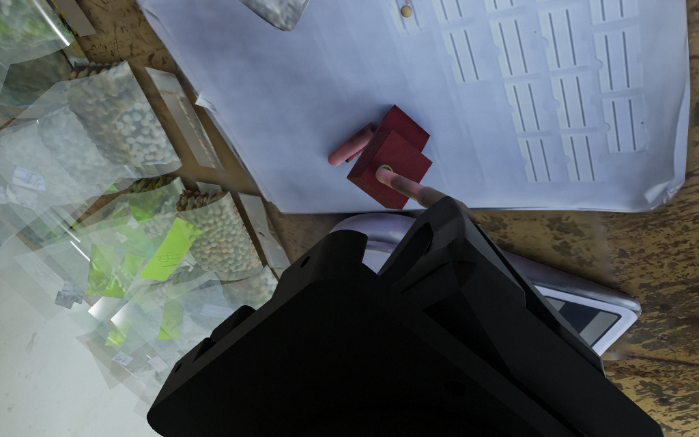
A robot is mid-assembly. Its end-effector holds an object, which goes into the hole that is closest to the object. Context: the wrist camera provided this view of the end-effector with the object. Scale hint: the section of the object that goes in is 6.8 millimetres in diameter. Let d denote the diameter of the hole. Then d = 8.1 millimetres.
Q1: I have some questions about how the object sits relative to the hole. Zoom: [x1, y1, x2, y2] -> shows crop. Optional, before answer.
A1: [330, 130, 430, 230]
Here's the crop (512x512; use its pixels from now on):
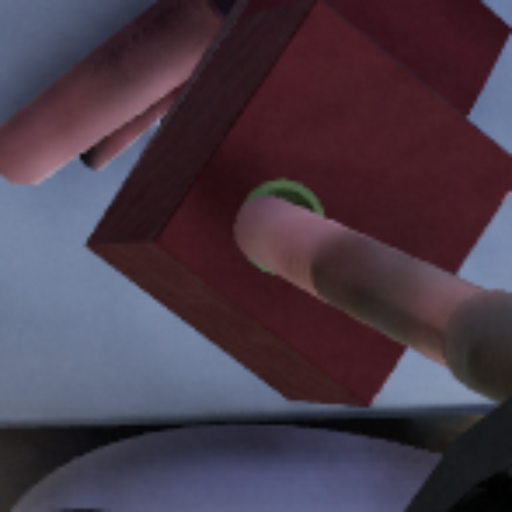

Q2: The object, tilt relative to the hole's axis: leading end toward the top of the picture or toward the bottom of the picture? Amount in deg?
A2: Up, 8°

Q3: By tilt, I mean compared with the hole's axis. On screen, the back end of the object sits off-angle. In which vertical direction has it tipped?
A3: Down

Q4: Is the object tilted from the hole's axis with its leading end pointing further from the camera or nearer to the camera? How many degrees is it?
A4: Further, 8°

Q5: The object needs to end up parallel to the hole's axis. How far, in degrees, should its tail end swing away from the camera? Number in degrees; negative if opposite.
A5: 8

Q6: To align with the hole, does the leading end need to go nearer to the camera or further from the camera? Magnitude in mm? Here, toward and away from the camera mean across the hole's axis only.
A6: Further, 3 mm

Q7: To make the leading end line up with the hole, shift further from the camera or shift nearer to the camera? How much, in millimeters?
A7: Further, 3 mm
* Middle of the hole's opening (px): [281, 227]
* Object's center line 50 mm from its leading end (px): [407, 299]
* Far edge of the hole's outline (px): [318, 224]
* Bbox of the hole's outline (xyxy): [244, 187, 318, 267]
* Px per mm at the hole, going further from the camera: 9.0
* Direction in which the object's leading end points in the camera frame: [-0.19, -0.20, 0.96]
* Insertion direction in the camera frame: [-0.31, -0.05, 0.95]
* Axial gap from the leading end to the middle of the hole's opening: 3 mm
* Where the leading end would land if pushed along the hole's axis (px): [253, 228]
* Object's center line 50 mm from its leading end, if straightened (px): [480, 213]
